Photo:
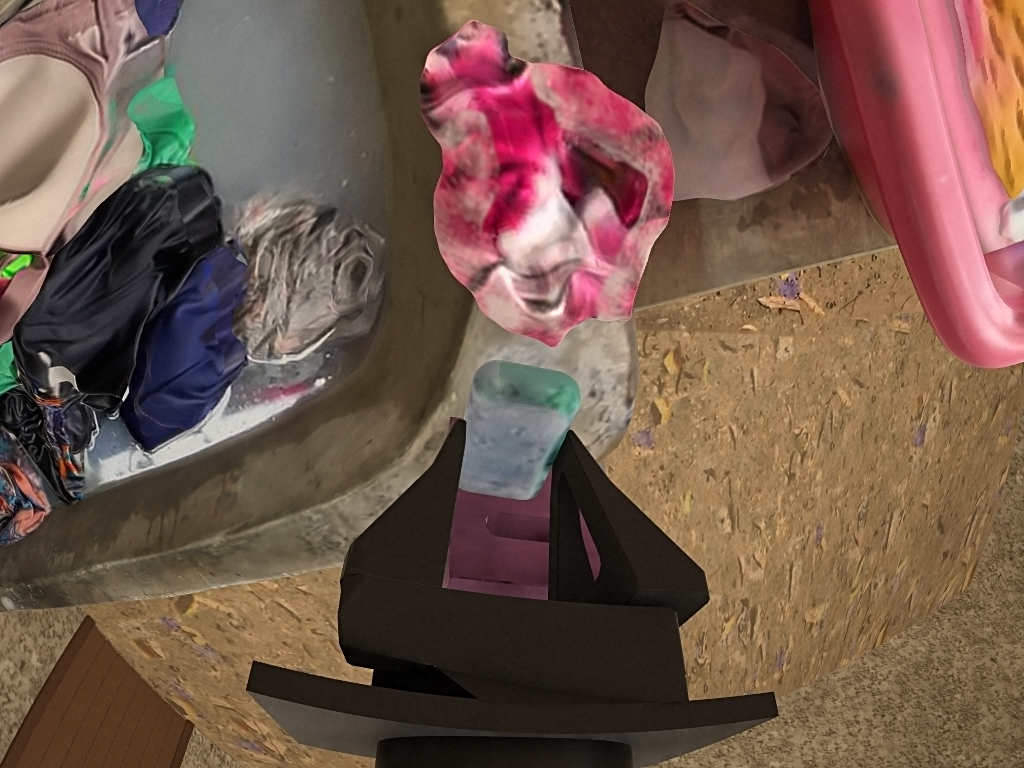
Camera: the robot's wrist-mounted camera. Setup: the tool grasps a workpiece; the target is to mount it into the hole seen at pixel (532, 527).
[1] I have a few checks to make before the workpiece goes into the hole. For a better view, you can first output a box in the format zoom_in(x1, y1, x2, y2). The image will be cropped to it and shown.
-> zoom_in(330, 230, 680, 580)
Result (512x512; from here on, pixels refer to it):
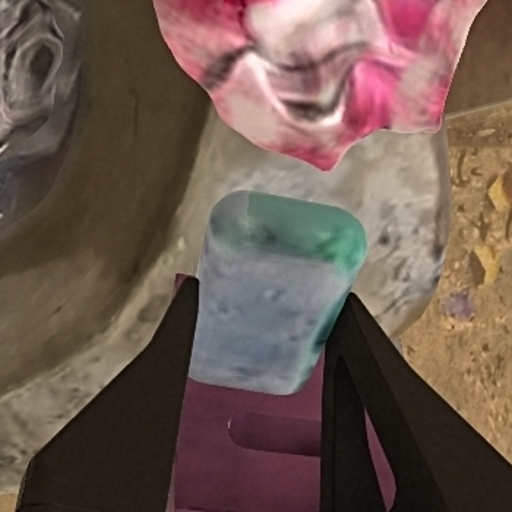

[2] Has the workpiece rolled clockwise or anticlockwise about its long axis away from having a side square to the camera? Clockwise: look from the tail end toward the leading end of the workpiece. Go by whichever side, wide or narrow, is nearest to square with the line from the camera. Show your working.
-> Across its leading end, its midline runs from x=186, y=367 to x=292, y=383
Square to the camera, that would run from x=189, y=358 to x=291, y=392
So it's rolled about 12° anticlockwise
Answer: Anticlockwise

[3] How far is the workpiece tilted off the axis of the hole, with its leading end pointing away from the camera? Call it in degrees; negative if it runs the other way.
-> +23

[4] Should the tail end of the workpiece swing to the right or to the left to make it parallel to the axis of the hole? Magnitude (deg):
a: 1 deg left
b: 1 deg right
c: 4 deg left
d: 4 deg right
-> c

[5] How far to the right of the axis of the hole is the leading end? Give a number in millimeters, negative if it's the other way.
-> -19.0

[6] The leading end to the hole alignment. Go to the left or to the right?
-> Right

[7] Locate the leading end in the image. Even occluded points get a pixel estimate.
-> x=240, y=375

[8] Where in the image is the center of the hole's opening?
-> x=296, y=435

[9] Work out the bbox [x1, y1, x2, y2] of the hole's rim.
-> [227, 412, 363, 459]

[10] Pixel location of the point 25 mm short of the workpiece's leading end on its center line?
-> x=259, y=319

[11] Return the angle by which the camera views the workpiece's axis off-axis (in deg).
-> 35

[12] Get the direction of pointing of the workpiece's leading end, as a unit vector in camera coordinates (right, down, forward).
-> [-0.21, 0.69, 0.69]

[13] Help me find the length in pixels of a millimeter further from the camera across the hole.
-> 2.1

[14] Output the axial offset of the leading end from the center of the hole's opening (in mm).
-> 13.9

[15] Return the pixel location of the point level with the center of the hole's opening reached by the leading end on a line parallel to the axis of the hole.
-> x=229, y=417
